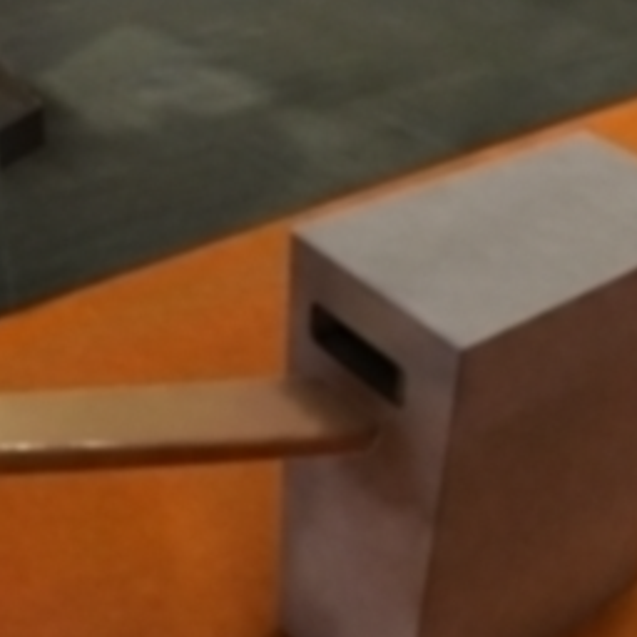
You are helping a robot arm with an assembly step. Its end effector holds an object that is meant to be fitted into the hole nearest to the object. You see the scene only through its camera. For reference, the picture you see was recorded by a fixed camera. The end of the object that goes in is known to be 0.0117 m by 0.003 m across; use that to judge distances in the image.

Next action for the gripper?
Tilt the object's back end 14° down in the image and 16° away from the camera, pivoting on its leading end. Move the object 5 mm up in the image and 2 mm toward the camera. Then slide it straight in.
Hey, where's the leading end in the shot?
[353, 412]
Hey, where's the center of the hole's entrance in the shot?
[355, 354]
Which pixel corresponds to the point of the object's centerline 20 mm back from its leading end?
[202, 422]
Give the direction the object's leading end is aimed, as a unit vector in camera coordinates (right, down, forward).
[0.71, 0.04, 0.70]
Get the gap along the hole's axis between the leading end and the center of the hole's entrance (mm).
2
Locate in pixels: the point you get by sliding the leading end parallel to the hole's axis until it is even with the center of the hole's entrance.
[368, 405]
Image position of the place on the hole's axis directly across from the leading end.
[340, 360]
